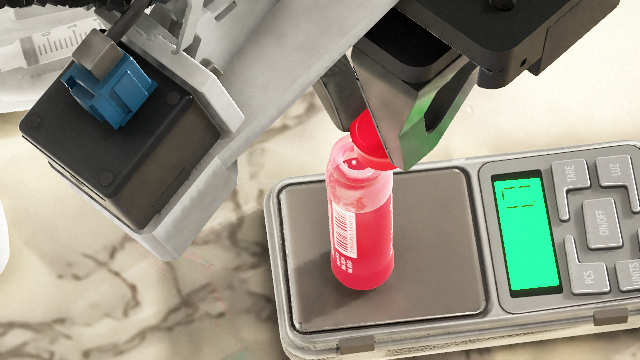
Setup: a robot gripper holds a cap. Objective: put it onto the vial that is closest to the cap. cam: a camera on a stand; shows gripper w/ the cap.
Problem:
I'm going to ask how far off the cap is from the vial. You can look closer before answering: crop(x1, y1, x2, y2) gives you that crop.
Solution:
crop(290, 30, 500, 240)
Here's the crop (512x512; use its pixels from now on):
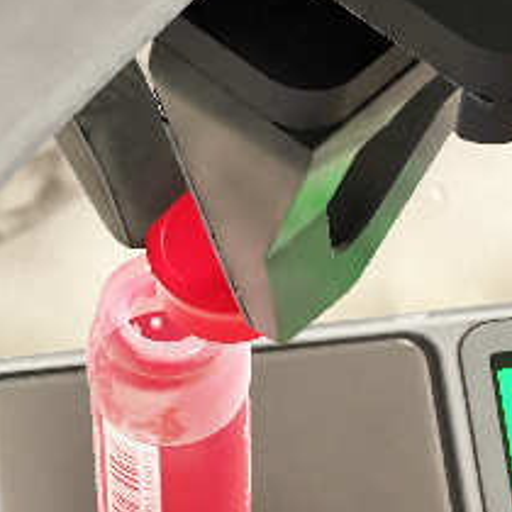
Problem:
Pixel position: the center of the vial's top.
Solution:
[166, 304]
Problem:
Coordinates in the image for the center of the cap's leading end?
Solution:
[228, 283]
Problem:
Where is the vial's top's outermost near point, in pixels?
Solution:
[168, 364]
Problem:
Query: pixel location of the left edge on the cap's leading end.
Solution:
[156, 285]
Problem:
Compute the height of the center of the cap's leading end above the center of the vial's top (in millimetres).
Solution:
9.9 mm
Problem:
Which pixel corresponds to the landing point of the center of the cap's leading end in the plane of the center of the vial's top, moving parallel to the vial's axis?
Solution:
[229, 330]
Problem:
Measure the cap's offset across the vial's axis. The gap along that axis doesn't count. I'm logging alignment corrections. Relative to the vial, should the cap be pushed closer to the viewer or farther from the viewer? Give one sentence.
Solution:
It should be pushed farther from the viewer.
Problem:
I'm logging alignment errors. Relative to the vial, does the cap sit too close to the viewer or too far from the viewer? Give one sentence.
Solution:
It sits too close to the viewer.
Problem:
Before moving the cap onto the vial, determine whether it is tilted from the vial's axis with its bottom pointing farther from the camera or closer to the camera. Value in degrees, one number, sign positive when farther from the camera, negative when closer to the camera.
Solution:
-0.1
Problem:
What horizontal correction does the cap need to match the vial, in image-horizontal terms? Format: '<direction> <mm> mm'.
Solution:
left 7.0 mm
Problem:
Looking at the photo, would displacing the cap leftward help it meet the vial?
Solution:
Yes
